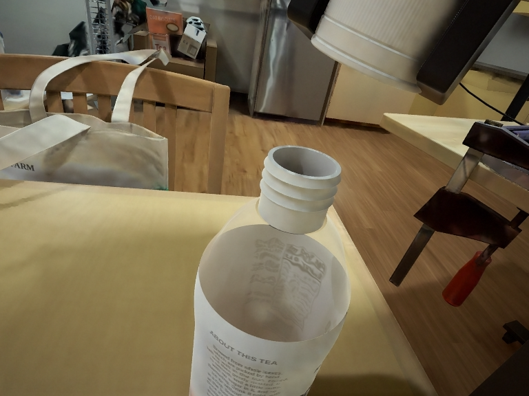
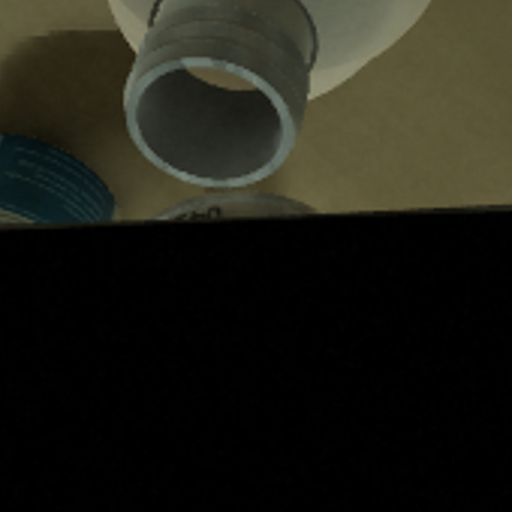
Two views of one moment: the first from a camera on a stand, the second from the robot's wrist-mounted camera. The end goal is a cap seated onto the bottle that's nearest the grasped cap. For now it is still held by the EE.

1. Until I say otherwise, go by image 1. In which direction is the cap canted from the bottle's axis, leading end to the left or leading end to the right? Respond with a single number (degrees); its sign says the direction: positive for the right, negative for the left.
-11

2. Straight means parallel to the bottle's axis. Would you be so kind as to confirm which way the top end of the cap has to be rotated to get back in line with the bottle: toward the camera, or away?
Away

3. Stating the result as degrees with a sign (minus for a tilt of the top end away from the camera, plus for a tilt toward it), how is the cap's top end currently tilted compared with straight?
+2°

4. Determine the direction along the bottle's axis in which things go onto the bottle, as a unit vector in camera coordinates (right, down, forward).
[-0.16, 0.83, 0.53]

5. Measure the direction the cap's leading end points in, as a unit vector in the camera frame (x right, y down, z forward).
[-0.33, 0.74, 0.58]

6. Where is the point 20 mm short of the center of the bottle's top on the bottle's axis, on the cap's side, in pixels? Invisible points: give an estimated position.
[320, 101]

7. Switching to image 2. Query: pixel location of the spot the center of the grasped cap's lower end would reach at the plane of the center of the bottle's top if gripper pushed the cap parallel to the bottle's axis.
[273, 122]

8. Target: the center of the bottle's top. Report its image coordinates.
[208, 124]

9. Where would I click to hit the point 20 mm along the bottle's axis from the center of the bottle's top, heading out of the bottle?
[182, 219]

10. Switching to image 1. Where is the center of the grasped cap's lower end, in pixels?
[365, 65]

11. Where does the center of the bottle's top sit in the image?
[304, 160]

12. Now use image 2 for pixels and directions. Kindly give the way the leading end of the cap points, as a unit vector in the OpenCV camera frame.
[-0.02, -0.54, 0.84]

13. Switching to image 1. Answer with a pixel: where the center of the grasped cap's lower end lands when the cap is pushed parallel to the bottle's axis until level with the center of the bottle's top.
[331, 170]

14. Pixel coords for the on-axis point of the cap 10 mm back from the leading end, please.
[386, 25]

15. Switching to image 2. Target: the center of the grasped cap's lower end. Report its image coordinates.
[237, 282]

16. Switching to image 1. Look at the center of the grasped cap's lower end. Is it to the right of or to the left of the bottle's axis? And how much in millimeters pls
right, 9.5 mm

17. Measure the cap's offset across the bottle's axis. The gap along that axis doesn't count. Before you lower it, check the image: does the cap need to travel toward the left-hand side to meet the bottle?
Yes

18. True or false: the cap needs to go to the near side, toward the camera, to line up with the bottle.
False

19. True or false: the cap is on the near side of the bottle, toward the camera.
True

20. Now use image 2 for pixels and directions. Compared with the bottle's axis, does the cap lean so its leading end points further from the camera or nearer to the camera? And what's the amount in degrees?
further, 4°

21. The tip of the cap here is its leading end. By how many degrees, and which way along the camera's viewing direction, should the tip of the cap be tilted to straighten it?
4° toward the camera
